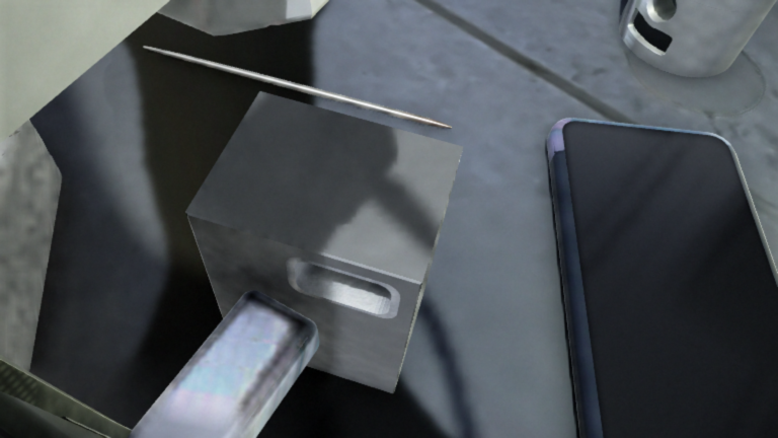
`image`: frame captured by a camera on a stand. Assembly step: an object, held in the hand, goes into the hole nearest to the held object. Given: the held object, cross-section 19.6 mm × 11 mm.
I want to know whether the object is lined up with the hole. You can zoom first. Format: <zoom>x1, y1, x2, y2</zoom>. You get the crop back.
<zoom>130, 118, 450, 438</zoom>
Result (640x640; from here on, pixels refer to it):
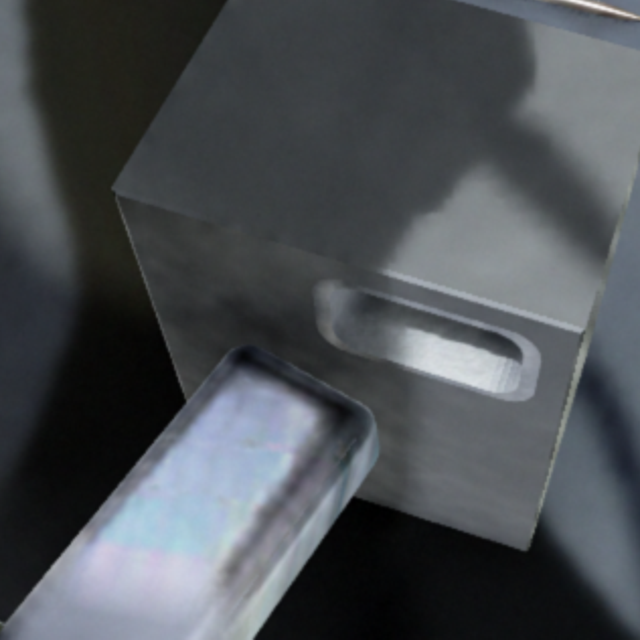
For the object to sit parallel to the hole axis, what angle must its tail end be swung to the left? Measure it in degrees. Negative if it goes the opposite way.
-13.1
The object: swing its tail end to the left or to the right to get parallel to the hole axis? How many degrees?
Right, 13.1°
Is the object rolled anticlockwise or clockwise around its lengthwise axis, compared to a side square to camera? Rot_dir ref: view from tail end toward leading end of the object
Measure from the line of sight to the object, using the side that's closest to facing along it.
Anticlockwise
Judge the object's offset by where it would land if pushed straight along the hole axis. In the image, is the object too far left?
Yes
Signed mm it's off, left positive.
9 mm
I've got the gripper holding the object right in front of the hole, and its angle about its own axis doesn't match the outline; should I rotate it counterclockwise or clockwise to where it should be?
Rotate it 3.5° clockwise.
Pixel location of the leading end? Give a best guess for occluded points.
(315, 389)
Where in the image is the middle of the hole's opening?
(425, 342)
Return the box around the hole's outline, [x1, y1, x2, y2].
[327, 281, 526, 399]
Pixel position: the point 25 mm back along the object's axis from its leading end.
(171, 579)
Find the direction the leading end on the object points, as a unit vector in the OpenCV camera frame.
[0.50, -0.70, 0.51]
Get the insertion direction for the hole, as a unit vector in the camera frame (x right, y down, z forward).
[0.28, -0.78, 0.56]
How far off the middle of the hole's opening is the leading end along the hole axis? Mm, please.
10 mm
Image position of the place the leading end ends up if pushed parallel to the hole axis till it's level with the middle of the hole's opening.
(346, 318)
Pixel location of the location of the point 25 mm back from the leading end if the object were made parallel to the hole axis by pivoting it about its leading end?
(221, 603)
